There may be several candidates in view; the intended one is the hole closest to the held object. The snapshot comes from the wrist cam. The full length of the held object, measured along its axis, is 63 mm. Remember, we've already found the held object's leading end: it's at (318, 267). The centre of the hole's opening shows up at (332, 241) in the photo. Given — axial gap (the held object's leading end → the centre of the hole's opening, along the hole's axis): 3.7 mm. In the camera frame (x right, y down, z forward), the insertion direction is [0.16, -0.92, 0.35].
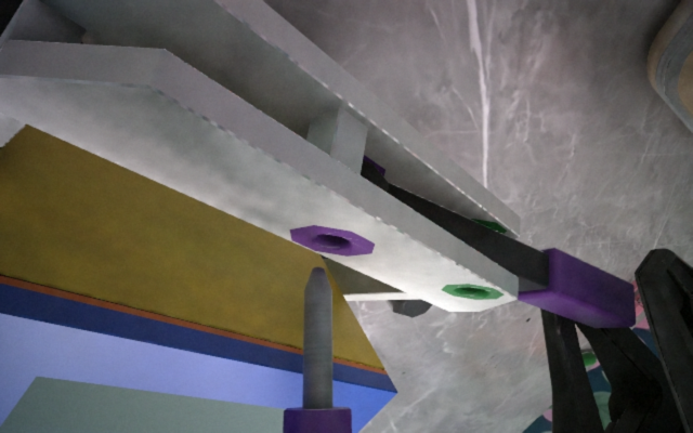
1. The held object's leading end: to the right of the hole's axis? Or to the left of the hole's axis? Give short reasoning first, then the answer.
Leading end at (318, 267), hole at (332, 241)
Gap along the axis ≈ 3.7 mm
Pushed straight in, it lands at (321, 251)
Its miss has a component of 9.0 px to the left
Scale that way ≈ 4.75 px/mm
Offset = 9.0 / 4.75 = 1.9 mm
=> Left
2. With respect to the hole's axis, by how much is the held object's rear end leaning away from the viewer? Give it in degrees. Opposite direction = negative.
1
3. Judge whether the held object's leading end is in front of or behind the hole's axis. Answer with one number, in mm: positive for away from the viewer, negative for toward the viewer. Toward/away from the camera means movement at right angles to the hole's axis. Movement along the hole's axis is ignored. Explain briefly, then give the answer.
Leading end at (318, 267), hole at (332, 241)
Gap along the axis ≈ 3.7 mm
Pushed straight in, it lands at (321, 251)
Its miss has a component of 11.2 px away from the viewer
Scale that way ≈ 1.37 px/mm
Offset = 11.2 / 1.37 = 8.2 mm
=> 8.2
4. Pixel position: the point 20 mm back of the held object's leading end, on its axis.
(317, 364)
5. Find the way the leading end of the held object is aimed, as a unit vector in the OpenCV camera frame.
[-0.02, -0.95, 0.32]
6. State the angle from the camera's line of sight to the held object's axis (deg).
77 deg
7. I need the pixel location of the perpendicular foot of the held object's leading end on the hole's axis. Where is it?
(328, 259)
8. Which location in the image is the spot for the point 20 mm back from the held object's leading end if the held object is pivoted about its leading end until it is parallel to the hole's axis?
(300, 363)
